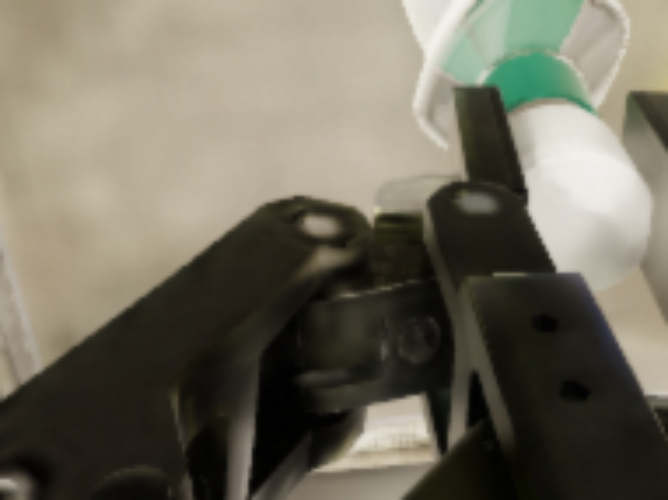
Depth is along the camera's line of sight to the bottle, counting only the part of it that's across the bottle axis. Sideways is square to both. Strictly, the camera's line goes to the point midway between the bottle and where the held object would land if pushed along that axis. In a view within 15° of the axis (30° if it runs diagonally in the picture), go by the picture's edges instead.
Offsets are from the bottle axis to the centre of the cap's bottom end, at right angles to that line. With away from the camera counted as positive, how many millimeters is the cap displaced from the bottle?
-2.3 mm
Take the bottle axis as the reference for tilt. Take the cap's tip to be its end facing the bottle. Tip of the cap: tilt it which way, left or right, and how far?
3° to the right
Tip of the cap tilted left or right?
Left
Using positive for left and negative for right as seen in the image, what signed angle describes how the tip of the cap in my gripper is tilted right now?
3°
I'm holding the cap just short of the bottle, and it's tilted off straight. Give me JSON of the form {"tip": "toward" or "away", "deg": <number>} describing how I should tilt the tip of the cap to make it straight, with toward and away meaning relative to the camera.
{"tip": "toward", "deg": 6}
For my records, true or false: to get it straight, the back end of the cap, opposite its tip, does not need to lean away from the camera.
False
